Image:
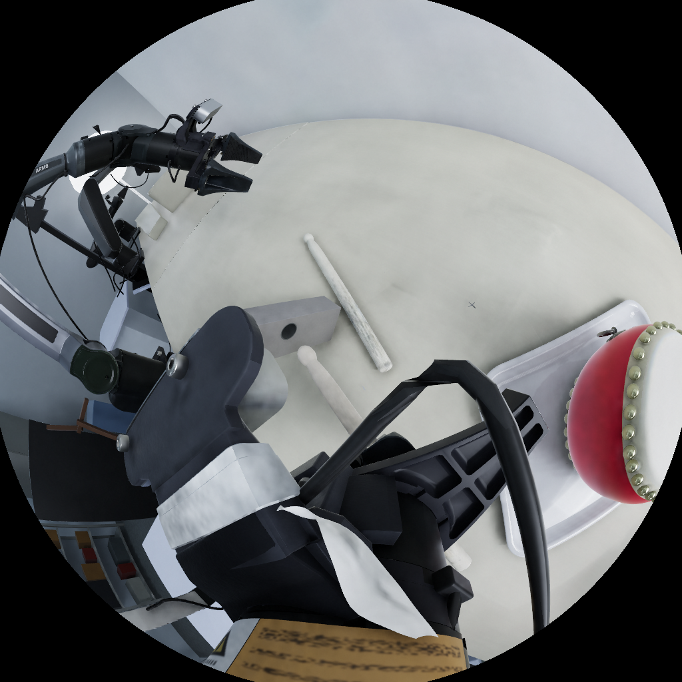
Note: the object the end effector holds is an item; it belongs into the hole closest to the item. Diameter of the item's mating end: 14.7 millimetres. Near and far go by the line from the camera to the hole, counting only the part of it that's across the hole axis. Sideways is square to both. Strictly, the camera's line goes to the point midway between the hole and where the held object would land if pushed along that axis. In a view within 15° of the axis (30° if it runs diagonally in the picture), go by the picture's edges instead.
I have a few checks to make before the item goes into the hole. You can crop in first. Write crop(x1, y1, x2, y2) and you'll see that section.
crop(260, 300, 360, 400)
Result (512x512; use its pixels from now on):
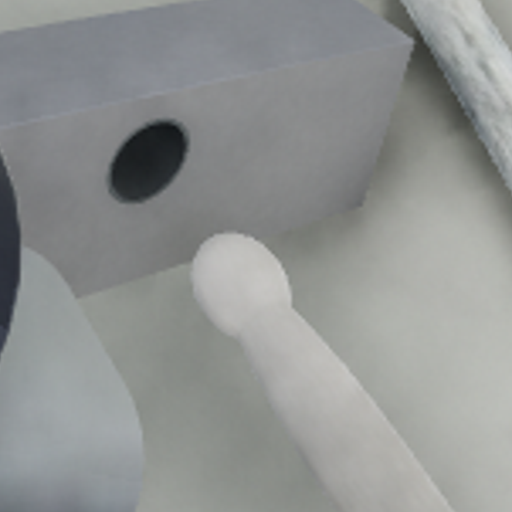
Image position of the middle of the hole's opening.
(148, 161)
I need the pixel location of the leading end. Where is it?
(211, 242)
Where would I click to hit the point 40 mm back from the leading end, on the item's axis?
(341, 435)
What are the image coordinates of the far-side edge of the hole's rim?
(168, 181)
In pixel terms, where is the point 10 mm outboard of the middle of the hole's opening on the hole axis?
(182, 193)
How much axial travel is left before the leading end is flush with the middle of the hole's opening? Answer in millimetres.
18.9 mm
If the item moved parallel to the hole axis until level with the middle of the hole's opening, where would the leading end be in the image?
(146, 180)
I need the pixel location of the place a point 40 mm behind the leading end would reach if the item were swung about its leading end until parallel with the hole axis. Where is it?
(373, 392)
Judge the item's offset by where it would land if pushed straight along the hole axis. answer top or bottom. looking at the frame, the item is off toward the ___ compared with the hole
bottom
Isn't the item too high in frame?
No
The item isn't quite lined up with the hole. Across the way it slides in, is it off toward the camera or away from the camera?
away
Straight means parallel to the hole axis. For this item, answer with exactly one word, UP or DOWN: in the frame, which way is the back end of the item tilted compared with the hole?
DOWN
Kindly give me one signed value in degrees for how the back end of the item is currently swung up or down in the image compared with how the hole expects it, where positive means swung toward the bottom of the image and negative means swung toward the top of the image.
+12°
